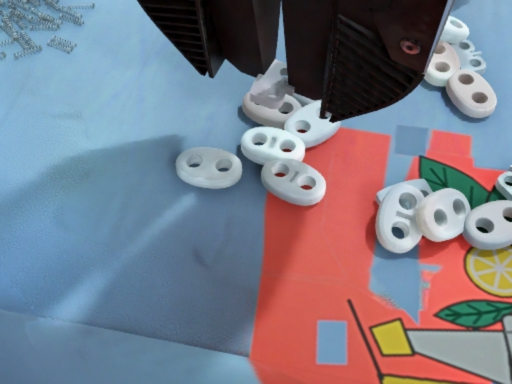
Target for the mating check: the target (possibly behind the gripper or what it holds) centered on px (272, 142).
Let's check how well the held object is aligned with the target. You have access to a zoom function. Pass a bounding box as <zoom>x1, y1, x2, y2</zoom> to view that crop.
<zoom>200, 50, 340, 190</zoom>
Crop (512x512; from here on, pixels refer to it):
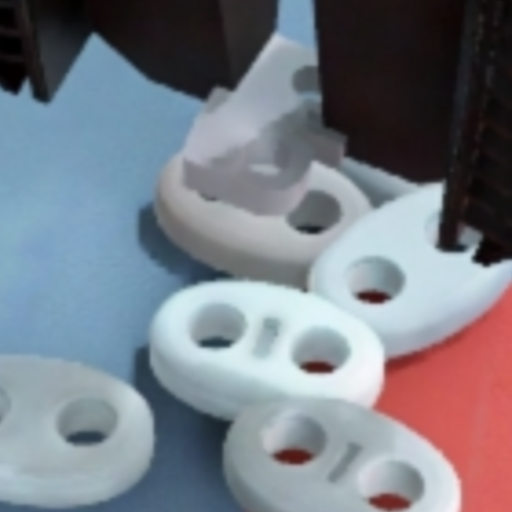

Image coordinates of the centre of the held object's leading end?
[275, 141]

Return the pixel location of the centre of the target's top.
[266, 338]

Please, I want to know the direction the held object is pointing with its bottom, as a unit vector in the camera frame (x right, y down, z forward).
[-0.08, 0.60, 0.79]

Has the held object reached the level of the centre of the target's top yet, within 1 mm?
No

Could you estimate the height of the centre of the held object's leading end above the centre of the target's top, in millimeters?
25.6 mm

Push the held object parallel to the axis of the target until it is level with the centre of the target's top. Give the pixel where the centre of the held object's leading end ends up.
[270, 338]

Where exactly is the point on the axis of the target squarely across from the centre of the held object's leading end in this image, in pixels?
[270, 141]

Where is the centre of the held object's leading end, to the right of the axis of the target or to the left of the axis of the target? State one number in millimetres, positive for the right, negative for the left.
0.4

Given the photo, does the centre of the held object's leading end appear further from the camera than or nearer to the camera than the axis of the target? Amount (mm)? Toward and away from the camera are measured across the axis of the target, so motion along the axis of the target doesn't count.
Further, 0.1 mm
